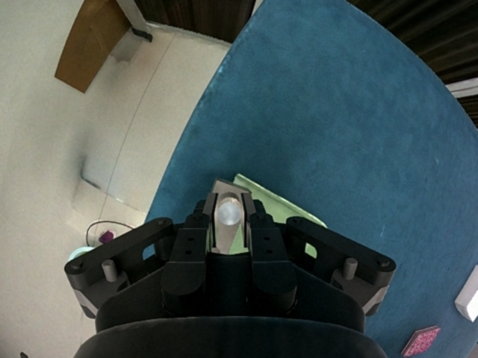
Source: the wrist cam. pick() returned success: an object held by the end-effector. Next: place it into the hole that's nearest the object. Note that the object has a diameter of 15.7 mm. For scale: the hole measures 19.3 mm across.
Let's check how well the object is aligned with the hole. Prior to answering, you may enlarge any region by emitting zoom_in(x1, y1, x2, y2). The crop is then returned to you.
zoom_in(170, 160, 270, 260)
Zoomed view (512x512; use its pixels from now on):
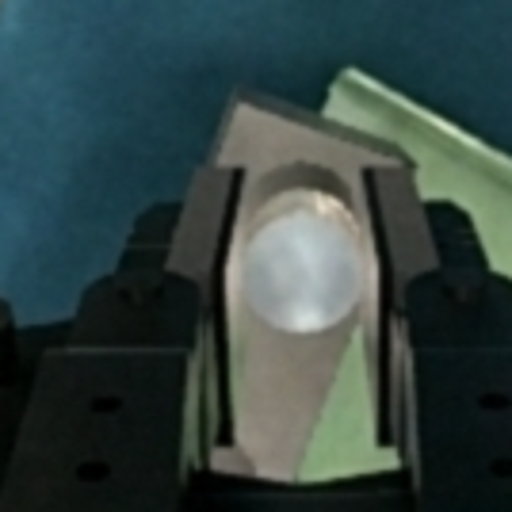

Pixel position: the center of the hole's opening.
[300, 220]

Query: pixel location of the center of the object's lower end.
[301, 244]

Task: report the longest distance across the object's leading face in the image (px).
115

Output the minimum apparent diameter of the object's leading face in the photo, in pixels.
111

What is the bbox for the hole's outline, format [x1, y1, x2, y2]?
[240, 161, 359, 278]

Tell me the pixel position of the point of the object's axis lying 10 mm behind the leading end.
[301, 261]

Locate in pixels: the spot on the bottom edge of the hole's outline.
[300, 279]

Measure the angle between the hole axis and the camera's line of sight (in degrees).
12

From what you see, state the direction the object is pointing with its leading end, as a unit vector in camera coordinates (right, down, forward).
[-0.04, -0.10, 0.99]

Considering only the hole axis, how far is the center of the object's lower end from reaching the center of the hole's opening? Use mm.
Unclear when looking along the axis: roughly 14 to 35 mm. A look from the side would help.

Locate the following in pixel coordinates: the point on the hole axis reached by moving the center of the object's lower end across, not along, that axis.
[313, 264]

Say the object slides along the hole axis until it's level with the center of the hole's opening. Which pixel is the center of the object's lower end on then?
[290, 203]

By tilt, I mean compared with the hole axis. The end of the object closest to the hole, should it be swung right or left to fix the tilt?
It should be swung left.

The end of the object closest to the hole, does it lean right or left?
It leans right.

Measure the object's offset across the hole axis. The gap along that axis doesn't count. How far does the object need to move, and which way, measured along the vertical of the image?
2.9 mm toward the bottom

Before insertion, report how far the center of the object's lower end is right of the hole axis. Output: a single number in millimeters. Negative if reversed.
-1.6
